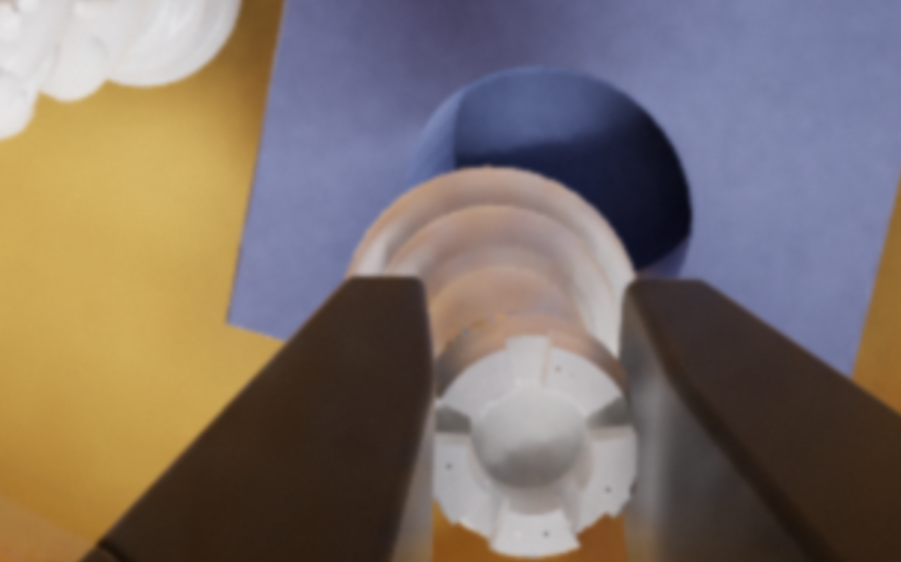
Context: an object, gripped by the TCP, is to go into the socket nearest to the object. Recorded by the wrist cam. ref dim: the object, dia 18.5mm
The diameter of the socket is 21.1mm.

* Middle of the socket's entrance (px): (545, 208)
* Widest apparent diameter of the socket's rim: 295 px
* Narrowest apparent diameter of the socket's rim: 273 px
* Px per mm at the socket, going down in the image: 13.4
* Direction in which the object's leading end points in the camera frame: [-0.02, -0.03, 1.00]
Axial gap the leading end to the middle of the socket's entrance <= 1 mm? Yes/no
No
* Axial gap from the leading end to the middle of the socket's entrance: 21 mm
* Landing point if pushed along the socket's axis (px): (549, 212)
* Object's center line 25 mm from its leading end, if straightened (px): (385, 473)
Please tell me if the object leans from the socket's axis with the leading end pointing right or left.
Left
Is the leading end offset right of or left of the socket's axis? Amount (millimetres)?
0 mm
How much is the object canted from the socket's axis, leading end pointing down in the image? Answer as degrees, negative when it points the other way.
+6
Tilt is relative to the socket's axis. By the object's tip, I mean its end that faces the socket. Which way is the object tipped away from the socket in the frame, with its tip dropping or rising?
dropping
